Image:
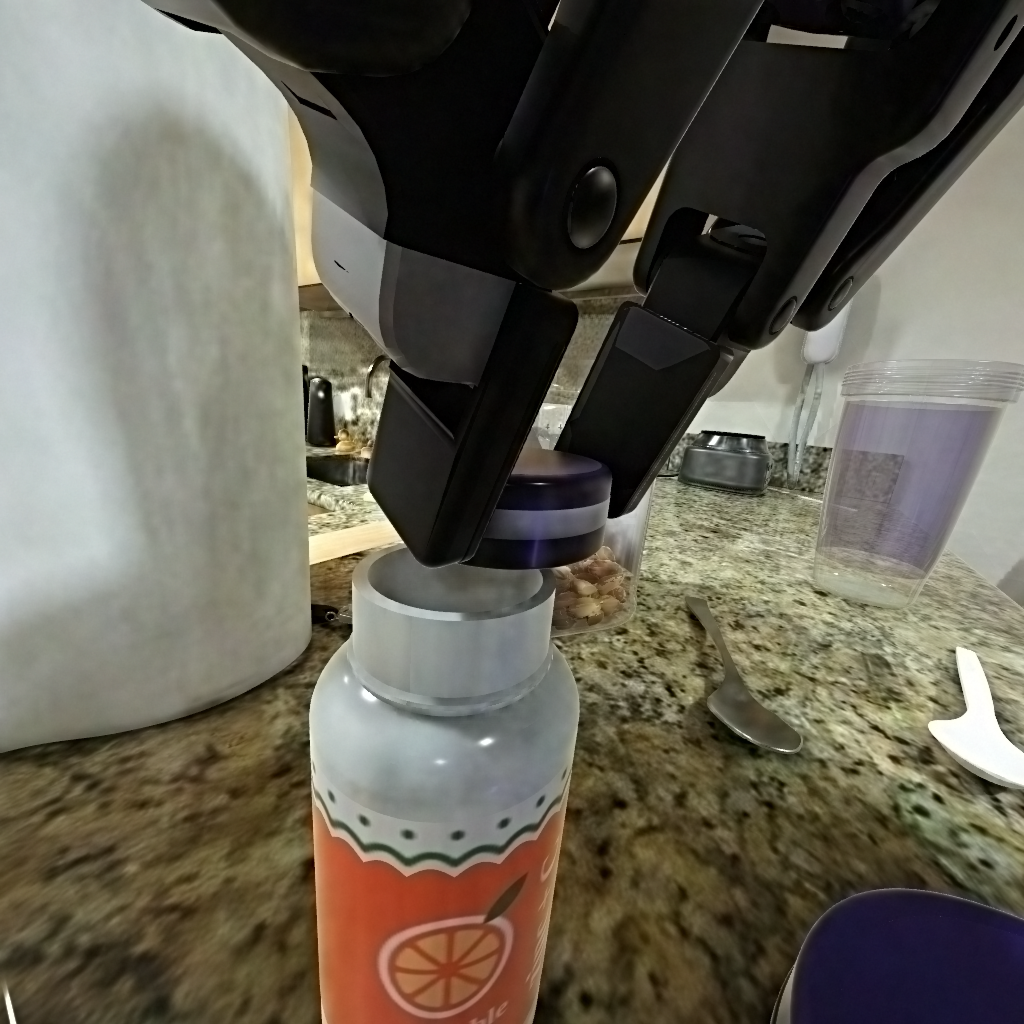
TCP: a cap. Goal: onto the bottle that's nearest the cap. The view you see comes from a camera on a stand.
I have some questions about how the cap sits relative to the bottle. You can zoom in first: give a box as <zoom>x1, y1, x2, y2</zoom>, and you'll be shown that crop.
<zoom>210, 300, 670, 760</zoom>
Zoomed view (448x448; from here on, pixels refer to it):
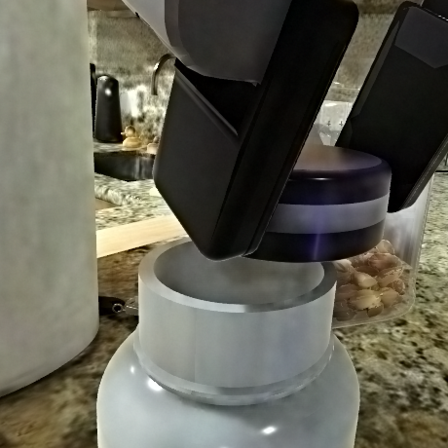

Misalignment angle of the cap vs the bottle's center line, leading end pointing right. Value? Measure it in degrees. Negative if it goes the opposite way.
1

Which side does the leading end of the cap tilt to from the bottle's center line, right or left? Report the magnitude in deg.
1 degree right

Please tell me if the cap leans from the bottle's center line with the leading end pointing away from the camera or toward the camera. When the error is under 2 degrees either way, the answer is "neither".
neither

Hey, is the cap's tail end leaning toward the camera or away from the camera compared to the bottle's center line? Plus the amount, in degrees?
1 degree toward

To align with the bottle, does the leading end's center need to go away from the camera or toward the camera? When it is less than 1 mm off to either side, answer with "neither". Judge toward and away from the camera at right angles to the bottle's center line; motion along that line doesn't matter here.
toward

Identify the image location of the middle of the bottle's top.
(241, 263)

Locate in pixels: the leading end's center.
(283, 224)

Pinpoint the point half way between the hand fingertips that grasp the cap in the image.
(296, 205)

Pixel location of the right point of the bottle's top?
(337, 269)

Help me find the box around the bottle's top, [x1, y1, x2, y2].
[139, 233, 336, 312]

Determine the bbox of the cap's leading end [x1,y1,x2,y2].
[183, 198, 382, 264]

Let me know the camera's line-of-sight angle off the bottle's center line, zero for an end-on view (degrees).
67

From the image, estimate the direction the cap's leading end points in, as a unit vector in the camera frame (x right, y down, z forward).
[-0.07, 0.96, 0.27]

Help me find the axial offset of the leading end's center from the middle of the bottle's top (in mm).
5.7

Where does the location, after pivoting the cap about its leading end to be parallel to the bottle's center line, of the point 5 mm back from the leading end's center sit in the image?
(285, 200)

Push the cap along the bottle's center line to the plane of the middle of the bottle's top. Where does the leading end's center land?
(281, 250)

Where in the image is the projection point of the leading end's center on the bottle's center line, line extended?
(242, 234)

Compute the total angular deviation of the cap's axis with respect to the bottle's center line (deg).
2
